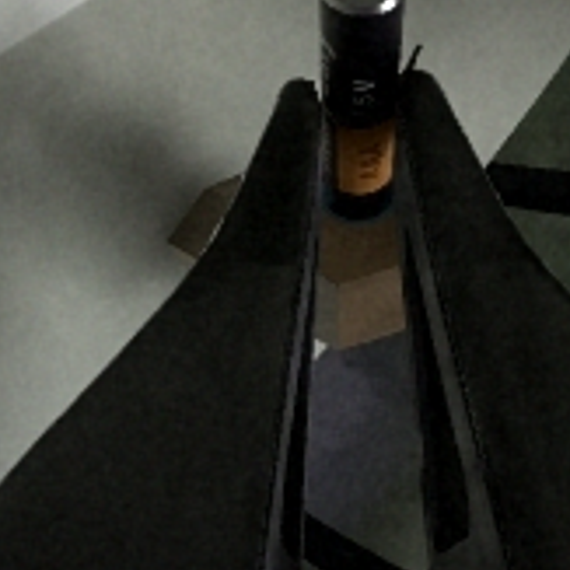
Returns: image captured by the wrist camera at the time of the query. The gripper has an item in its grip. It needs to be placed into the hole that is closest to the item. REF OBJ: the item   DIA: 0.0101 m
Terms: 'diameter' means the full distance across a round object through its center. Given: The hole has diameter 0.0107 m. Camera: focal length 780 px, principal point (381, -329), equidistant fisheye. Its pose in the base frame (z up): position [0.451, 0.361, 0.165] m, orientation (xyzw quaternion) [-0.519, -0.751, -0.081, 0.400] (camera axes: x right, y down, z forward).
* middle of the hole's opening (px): (357, 191)
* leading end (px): (357, 178)
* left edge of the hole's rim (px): (321, 189)
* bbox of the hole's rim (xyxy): [322, 163, 393, 220]
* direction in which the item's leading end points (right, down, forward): [-0.03, 0.93, 0.37]
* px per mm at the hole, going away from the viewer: 5.3
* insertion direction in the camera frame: [-0.04, 0.93, 0.37]
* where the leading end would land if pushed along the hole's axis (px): (357, 182)
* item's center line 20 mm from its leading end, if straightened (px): (360, 104)
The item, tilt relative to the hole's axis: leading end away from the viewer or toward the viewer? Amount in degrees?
0 degrees
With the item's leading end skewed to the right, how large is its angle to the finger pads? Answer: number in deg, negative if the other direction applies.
0
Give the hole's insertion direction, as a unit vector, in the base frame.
[0.60, 0.58, -0.54]
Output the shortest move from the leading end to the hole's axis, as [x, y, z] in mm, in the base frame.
[1.2, -0.5, 0.9]
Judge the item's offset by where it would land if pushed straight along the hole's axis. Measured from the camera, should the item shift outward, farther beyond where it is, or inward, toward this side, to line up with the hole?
Inward
